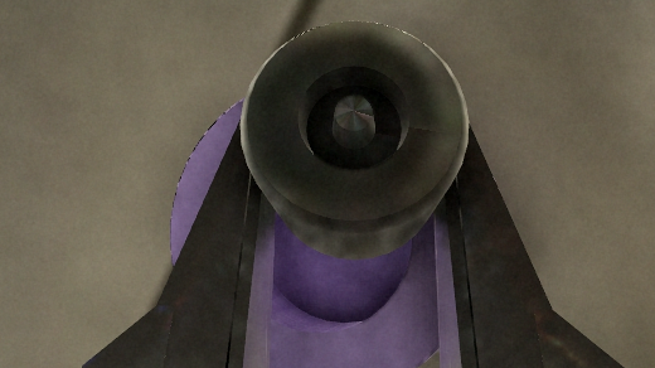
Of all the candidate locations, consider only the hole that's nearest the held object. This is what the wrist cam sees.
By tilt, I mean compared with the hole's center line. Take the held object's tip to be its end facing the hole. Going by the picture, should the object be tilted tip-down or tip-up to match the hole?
tip-up

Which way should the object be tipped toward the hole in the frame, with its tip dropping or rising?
rising

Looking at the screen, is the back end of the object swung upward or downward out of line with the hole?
upward

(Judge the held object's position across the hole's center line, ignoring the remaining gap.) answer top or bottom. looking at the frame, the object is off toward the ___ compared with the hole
top

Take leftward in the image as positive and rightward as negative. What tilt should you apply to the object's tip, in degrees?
-14°

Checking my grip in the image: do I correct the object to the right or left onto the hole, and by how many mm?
Left, 7.1 mm

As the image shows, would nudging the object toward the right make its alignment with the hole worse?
Yes

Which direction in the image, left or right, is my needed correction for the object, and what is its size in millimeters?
Left, 7.1 mm
